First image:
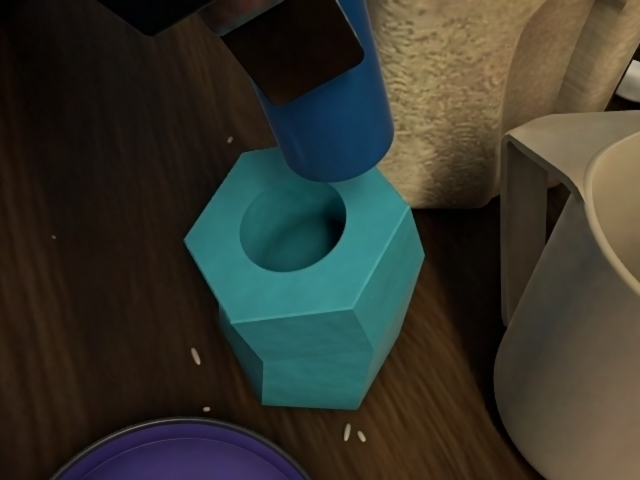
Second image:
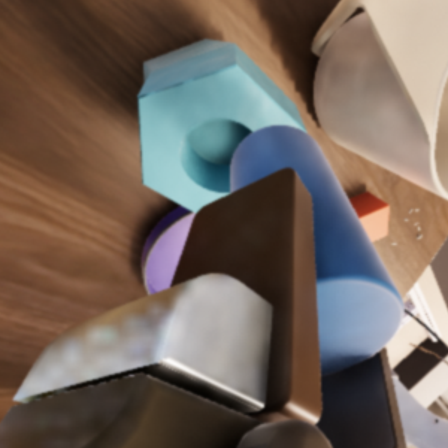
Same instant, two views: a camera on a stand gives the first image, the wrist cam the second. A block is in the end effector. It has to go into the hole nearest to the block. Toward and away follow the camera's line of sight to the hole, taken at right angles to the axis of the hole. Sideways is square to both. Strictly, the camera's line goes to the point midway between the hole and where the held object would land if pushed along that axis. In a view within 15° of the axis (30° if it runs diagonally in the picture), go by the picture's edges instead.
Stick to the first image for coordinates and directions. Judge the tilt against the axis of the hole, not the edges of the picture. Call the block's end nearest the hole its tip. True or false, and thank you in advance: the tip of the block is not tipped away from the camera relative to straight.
True
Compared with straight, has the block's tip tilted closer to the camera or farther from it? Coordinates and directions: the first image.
Closer to the camera.
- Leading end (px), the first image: [338, 139]
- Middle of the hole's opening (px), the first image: [292, 223]
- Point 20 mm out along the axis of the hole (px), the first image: [270, 183]
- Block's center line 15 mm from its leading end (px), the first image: [324, 97]
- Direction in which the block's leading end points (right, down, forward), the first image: [0.24, 0.57, 0.79]
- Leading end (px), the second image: [278, 170]
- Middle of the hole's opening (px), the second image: [223, 159]
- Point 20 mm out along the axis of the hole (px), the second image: [223, 188]
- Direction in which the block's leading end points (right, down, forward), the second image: [-0.18, -0.64, 0.75]
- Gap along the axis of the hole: 27.2 mm
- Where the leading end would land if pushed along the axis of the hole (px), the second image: [269, 131]
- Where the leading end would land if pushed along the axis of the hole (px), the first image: [361, 198]
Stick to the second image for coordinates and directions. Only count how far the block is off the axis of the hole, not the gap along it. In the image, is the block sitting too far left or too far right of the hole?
Right
